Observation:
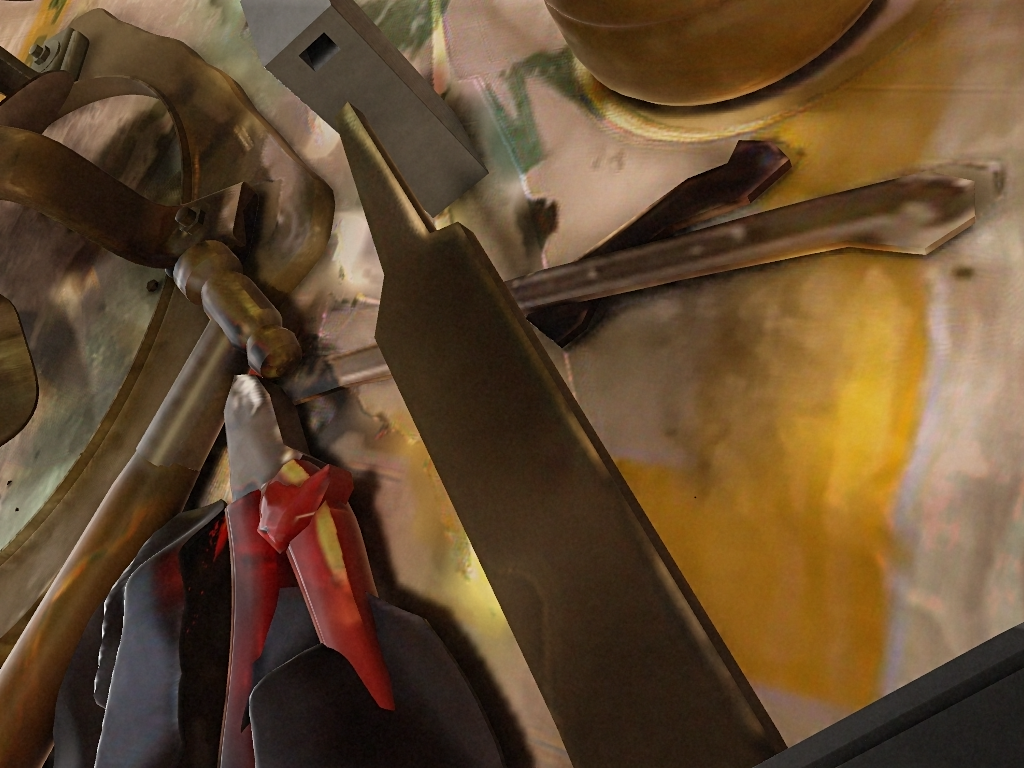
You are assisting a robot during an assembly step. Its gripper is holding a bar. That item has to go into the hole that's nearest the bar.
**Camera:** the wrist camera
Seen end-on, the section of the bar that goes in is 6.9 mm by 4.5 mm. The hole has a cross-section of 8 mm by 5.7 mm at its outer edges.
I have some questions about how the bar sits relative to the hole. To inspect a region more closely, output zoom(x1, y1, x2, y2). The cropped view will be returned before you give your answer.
zoom(200, 0, 440, 240)
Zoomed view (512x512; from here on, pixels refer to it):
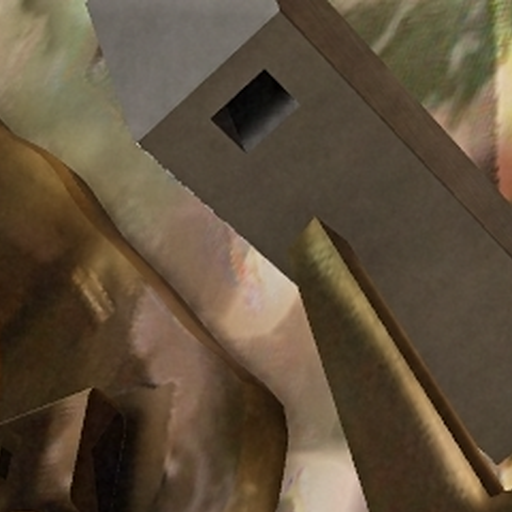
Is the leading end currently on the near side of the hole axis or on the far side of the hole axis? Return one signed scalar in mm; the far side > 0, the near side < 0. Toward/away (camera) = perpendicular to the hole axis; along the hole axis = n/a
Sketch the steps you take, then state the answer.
Leading end at [316, 245], hole at [255, 111]
Gap along the axis ≈ 18.9 mm
Pushed straight in, it lands at [274, 148]
Its miss has a component of 40.9 px to the far side
Scale that way ≈ 8.69 px/mm
Offset = 40.9 / 8.69 = 4.7 mm
Final answer: +4.7
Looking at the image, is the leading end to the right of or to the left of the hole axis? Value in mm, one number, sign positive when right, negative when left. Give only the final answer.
+0.3
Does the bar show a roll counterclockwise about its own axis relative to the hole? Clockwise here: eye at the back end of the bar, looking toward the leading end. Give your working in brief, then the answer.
Across its leading end, its midline runs from [300, 262] to [332, 228]
Matched to the hole, that would run from [298, 260] to [333, 229]
So it's rolled about 5° counterclockwise
Final answer: Yes
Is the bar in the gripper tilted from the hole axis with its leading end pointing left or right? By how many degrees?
Left, 1°
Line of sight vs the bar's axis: 34°
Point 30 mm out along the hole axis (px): [324, 270]
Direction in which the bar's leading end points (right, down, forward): [-0.37, -0.73, 0.57]
